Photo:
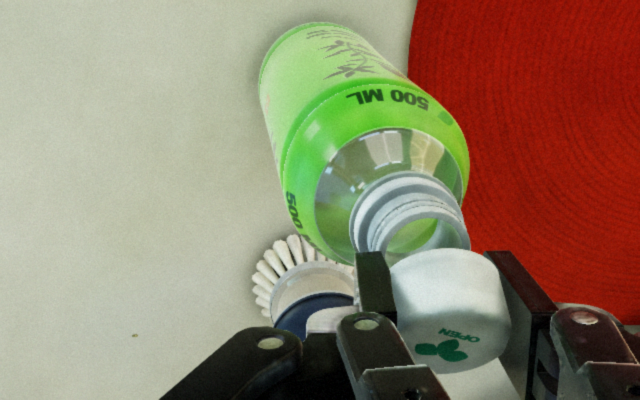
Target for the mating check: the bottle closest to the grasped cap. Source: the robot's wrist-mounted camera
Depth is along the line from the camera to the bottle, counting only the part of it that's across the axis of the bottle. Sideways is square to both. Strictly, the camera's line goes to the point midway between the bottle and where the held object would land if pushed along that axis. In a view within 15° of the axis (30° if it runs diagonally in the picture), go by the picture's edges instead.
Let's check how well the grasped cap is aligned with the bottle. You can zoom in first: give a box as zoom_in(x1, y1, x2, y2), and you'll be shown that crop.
zoom_in(330, 170, 560, 400)
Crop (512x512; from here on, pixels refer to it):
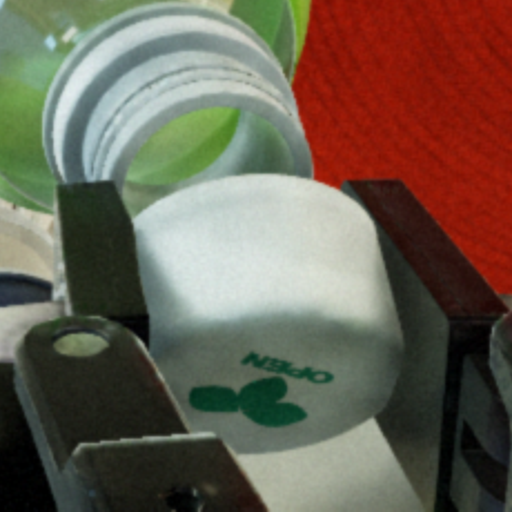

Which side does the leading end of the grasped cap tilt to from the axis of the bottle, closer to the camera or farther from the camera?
closer

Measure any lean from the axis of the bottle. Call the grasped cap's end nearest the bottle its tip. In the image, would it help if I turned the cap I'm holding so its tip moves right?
No

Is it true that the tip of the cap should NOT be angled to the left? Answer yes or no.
no

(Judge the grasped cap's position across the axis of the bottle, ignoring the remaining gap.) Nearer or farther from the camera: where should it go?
nearer

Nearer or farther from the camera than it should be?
farther

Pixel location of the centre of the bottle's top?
(210, 189)

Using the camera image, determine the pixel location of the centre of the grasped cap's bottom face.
(240, 253)

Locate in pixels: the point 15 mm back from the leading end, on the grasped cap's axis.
(261, 370)

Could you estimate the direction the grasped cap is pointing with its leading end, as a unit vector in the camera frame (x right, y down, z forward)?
[-0.02, -0.72, 0.69]

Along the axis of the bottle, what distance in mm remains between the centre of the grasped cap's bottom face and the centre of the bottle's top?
12 mm

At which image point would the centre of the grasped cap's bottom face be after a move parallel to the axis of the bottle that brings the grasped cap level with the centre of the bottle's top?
(211, 204)

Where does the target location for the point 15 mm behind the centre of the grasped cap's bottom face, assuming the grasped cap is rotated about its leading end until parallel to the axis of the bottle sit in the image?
(285, 328)

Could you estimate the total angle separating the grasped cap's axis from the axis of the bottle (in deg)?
24 degrees
